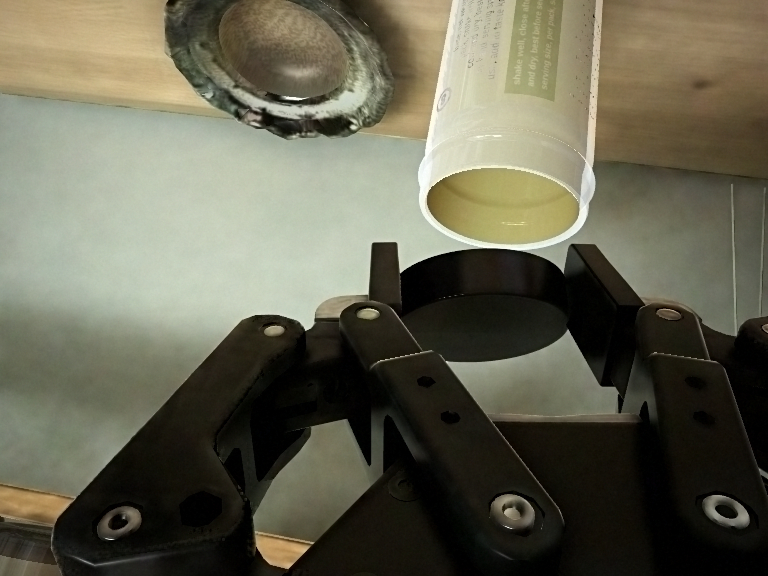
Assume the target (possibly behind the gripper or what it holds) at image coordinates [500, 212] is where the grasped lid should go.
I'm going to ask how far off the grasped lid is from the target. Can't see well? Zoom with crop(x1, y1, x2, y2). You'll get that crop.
crop(310, 30, 650, 370)
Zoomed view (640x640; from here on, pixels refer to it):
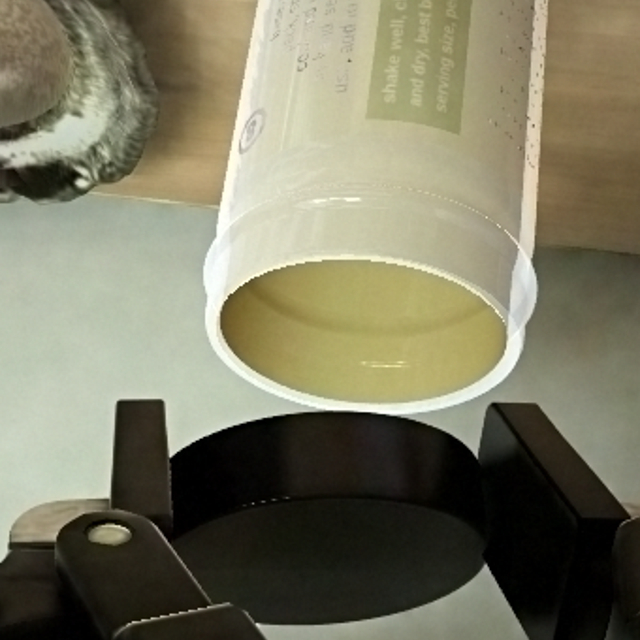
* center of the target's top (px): x=358, y=343
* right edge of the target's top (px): x=522, y=360
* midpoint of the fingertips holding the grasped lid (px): x=316, y=453
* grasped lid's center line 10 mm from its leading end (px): x=316, y=552
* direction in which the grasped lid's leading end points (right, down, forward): [0.00, -0.89, 0.45]
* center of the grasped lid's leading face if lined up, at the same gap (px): x=346, y=448
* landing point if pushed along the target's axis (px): x=324, y=396
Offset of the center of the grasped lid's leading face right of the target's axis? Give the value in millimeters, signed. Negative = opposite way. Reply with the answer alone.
-4.2
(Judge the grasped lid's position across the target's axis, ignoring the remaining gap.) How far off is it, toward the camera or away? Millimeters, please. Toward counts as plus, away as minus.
-17.7 mm
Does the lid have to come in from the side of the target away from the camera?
Yes
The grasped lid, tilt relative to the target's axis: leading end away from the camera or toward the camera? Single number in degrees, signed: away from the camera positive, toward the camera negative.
4
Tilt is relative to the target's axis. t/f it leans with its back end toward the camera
true
